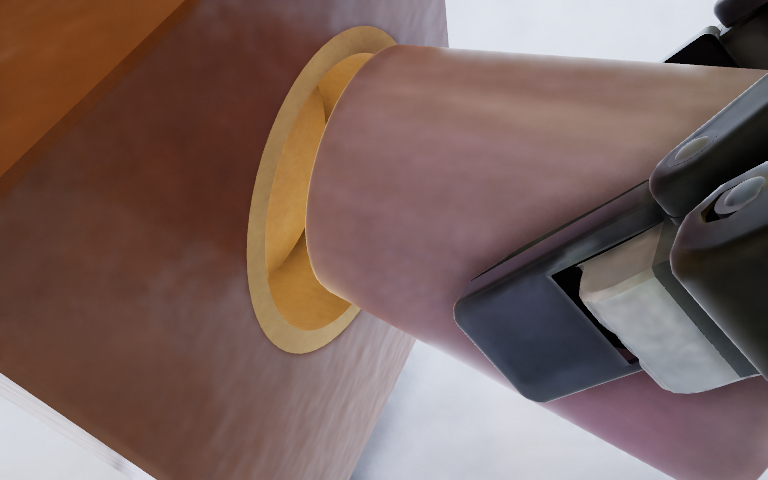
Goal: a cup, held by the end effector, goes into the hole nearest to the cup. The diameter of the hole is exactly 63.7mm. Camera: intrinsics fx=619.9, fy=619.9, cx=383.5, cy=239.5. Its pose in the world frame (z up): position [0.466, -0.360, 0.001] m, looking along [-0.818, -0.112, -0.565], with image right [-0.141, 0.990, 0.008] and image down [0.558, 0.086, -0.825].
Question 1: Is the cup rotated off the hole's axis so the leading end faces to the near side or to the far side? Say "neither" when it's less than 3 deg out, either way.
neither
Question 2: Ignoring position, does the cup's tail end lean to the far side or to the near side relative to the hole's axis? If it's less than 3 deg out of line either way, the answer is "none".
none
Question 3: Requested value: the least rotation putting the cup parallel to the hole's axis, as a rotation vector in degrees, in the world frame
[3, -1, 0]
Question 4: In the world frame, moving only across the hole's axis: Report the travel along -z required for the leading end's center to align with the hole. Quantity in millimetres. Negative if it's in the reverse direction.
+5.0
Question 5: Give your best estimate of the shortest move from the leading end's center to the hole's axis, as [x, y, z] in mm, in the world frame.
[4.2, -1.4, -5.0]
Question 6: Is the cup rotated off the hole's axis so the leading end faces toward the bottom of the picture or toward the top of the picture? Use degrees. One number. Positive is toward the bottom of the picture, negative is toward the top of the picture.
-2
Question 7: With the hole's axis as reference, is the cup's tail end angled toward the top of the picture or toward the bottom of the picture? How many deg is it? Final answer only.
Down, 2 deg
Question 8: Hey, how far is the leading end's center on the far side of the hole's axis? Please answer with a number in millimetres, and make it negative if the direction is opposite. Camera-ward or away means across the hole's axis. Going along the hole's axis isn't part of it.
+1.1
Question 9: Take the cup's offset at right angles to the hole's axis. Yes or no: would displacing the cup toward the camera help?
Yes
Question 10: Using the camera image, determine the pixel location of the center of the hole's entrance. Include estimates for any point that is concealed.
(348, 197)
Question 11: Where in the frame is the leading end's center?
(368, 172)
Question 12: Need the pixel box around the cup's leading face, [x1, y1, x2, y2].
[300, 44, 420, 289]
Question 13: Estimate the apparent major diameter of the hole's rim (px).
284 px
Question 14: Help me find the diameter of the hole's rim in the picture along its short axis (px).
127 px
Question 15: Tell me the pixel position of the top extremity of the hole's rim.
(384, 58)
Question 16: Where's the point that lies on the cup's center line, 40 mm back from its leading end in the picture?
(540, 223)
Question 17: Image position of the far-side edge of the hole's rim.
(398, 207)
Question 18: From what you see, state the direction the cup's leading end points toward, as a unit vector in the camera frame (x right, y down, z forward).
[-0.89, -0.30, 0.34]
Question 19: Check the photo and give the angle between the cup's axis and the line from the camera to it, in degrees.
67 deg
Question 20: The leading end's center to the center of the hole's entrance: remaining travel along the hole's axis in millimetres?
2.8 mm
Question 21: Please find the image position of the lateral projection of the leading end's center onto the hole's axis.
(359, 199)
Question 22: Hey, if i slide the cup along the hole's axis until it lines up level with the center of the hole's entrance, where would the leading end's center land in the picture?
(357, 169)
